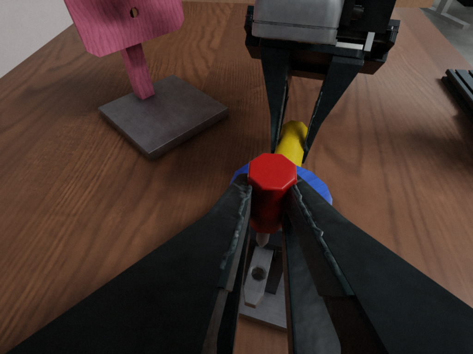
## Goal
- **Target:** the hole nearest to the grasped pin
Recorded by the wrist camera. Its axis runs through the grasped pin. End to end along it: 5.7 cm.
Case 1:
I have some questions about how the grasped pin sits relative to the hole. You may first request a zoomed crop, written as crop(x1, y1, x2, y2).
crop(220, 200, 320, 300)
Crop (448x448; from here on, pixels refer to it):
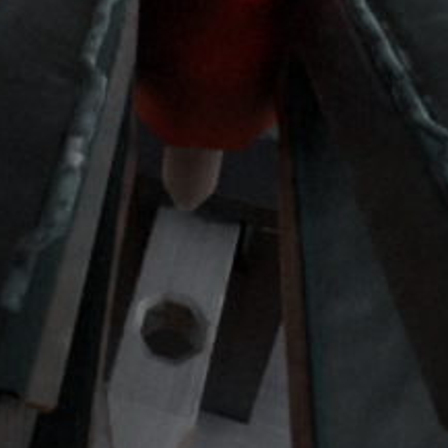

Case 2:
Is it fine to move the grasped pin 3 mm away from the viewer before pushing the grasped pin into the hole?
No. That move goes the wrong way. Tilt the grasped pin's rear end 3° away from the viewer, pivoting on its leading end. Shift the grasped pin 3 mm toward the viewer. Then slide it straight in.

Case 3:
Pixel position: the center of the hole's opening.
(170, 326)

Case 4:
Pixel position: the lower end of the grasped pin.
(186, 201)

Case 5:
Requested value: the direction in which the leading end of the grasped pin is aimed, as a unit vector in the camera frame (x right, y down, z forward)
[0.01, 0.61, 0.79]

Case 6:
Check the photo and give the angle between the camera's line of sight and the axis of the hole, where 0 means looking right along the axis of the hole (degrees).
21

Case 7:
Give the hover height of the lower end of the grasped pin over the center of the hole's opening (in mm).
28

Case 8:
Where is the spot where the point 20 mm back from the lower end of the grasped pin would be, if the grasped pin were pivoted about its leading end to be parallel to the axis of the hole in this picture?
(199, 104)

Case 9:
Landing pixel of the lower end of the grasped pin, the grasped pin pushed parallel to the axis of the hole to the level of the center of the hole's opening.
(171, 304)

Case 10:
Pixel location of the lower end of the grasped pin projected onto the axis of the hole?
(185, 225)
